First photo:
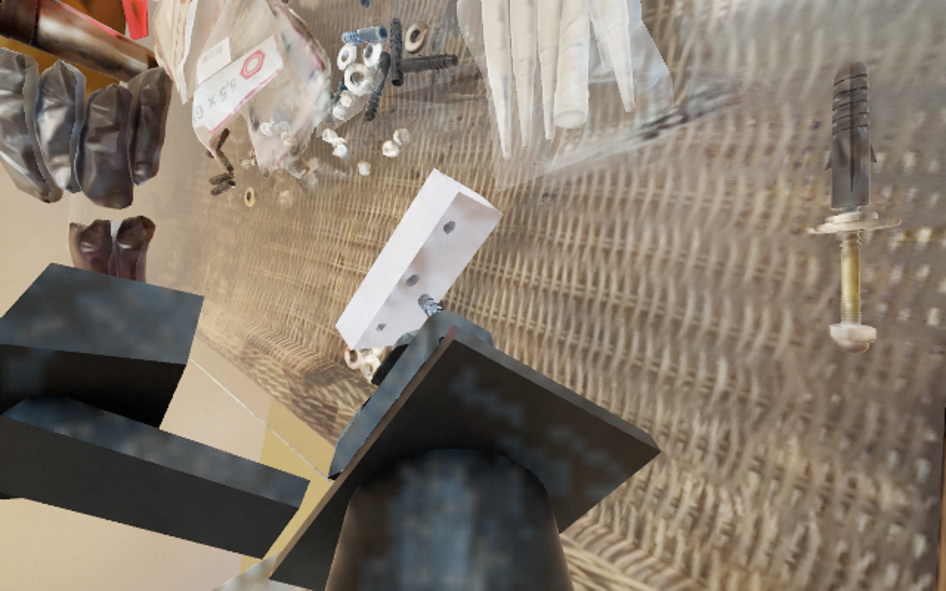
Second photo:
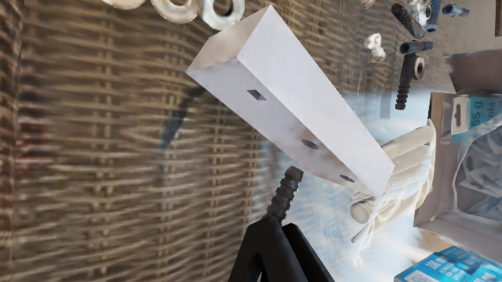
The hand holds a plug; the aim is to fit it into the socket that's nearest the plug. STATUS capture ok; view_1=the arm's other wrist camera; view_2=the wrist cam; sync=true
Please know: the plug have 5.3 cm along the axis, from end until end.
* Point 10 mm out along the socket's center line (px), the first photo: [421, 291]
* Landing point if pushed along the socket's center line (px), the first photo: [409, 282]
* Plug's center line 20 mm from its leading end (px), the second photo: [278, 207]
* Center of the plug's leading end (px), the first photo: [422, 297]
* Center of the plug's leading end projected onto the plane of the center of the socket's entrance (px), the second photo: [310, 143]
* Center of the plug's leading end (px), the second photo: [297, 168]
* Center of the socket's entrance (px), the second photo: [310, 144]

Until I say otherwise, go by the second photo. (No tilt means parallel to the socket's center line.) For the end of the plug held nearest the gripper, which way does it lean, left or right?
right

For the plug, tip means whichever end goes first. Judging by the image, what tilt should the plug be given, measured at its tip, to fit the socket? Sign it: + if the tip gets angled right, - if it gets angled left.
2.7°

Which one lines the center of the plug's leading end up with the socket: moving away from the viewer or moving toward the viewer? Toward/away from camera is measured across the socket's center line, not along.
Away

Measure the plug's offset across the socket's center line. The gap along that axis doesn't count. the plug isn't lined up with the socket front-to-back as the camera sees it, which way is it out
forward, toward the camera
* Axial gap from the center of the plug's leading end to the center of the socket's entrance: 14 mm
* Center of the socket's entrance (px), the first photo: [412, 280]
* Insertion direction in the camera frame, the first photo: [-0.62, -0.66, 0.42]
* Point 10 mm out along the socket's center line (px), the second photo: [300, 161]
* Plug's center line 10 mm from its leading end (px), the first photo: [431, 309]
